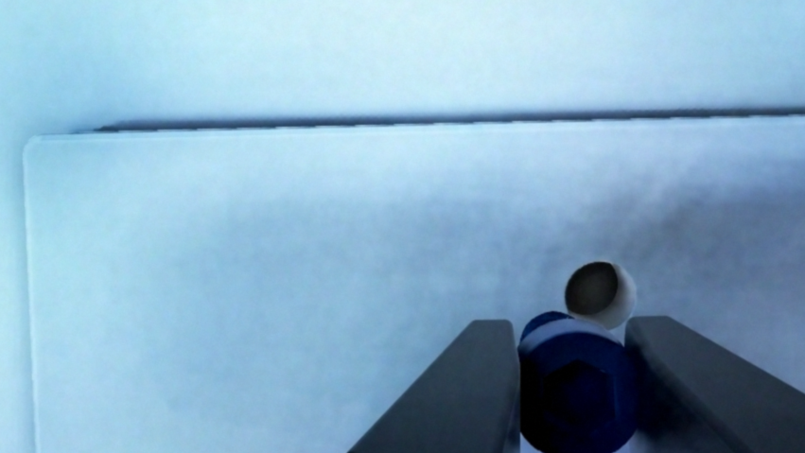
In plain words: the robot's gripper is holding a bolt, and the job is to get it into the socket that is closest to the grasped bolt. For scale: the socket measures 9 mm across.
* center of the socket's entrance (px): [600, 296]
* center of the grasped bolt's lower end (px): [553, 344]
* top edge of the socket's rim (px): [600, 261]
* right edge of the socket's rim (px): [635, 296]
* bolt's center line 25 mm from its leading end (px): [575, 391]
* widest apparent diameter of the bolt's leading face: 69 px
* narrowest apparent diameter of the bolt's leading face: 66 px
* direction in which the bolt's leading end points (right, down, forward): [0.02, -0.06, 1.00]
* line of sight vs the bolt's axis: 11°
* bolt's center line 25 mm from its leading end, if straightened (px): [579, 389]
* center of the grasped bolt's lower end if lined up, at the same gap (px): [618, 311]
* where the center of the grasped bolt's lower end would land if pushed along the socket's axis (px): [542, 325]
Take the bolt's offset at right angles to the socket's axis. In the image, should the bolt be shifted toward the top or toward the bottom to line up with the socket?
Toward the top
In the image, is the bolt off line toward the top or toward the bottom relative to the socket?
Toward the bottom
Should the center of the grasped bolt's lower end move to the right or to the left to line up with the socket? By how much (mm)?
right, 7.6 mm
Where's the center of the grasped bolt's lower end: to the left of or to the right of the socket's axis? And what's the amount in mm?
left, 7.6 mm
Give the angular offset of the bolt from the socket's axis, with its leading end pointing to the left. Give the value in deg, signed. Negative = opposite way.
-1
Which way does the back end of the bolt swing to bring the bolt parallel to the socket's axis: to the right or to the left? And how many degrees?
right, 1°
